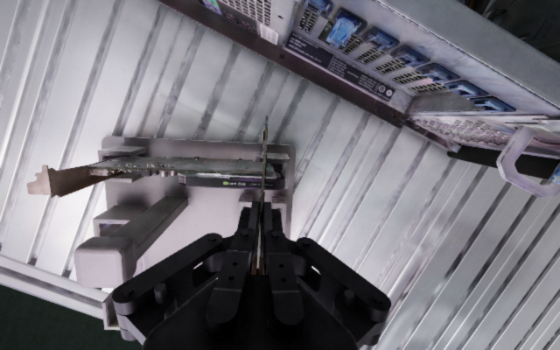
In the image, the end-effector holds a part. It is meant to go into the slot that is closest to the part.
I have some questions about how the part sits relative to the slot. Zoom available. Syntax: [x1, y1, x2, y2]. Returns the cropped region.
[170, 110, 400, 340]
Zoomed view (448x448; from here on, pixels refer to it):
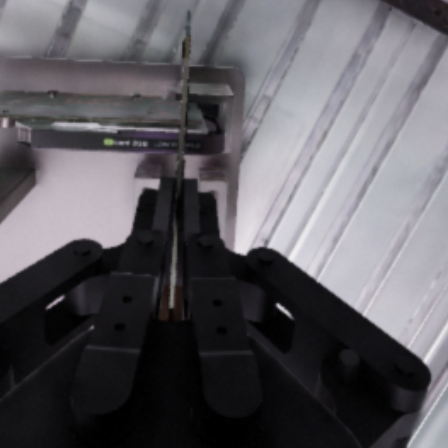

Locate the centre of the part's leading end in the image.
(172, 278)

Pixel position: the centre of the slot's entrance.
(171, 308)

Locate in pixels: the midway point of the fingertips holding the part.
(177, 208)

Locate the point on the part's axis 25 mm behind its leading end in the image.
(174, 245)

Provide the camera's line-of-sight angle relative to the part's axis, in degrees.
34

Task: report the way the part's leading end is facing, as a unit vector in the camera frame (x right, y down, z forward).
[-0.09, 0.77, 0.63]

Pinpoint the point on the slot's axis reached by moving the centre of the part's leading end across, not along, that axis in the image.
(172, 275)

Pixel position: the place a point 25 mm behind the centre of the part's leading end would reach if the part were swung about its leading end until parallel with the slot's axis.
(174, 238)

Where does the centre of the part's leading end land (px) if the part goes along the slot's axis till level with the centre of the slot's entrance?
(170, 312)

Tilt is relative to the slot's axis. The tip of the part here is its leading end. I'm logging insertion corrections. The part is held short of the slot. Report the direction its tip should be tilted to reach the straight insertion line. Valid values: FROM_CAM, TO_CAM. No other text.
TO_CAM

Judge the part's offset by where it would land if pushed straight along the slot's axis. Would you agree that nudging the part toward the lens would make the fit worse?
Yes

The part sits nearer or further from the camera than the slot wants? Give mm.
Nearer, 2 mm.
